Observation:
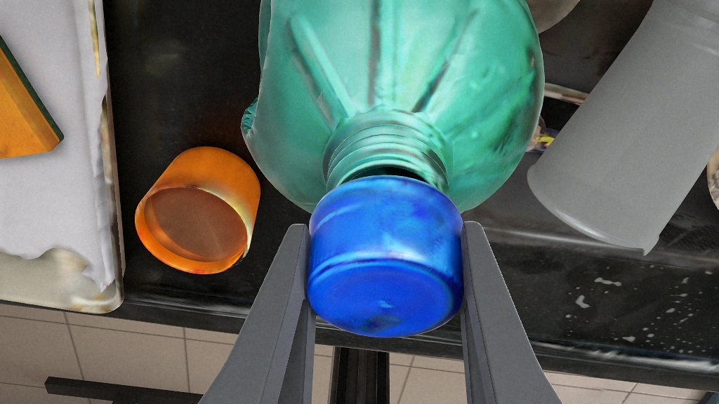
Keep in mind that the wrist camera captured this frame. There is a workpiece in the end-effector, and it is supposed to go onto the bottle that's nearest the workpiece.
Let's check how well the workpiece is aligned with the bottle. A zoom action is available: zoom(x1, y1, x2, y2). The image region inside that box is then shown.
zoom(260, 90, 510, 340)
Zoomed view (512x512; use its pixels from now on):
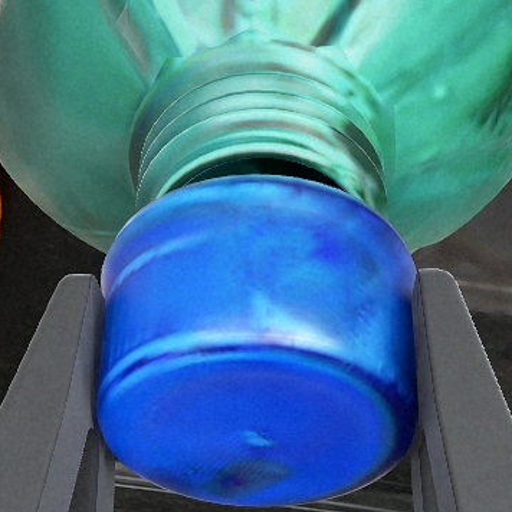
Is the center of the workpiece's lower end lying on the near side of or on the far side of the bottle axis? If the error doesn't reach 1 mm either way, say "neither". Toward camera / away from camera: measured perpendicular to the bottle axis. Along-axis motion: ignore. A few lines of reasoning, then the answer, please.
Leading end at [258, 280], bottle at [261, 247]
Gap along the axis ≈ 6.0 mm
Pushed straight on, it lands at [258, 247]
Its miss has a component of 0.0 px to the far side
Scale that way ≈ 6.8 px/mm
Offset = 0.0 / 6.8 = 0.0 mm
Final answer: neither
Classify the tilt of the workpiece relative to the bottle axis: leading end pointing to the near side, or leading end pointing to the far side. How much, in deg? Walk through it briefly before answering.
Leading end at [258, 280]
20 mm back along its center line: [256, 435]
If it were straight, that would be at [258, 409]
The difference has a component of 29.6 px to the far side
At about 7.08 px/mm, that's 29.6 / 7.08 = 4.2 mm
Its tail end leans asin(4.2 / 20) = 12° that way, so its leading end points to the near side
Final answer: Near side, 12 degrees
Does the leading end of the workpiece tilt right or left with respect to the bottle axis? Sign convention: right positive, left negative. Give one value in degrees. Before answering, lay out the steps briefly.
Leading end at [258, 280]
20 mm back along its center line: [256, 435]
If it were straight, that would be at [258, 409]
The difference has a component of 2.8 px left
At about 10.17 px/mm, that's 2.8 / 10.17 = 0.3 mm
Its tail end leans asin(0.3 / 20) = 1° that way, so its leading end points right
Final answer: +1
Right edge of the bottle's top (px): [379, 247]
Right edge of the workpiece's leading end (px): [414, 281]
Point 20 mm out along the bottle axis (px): [261, 366]
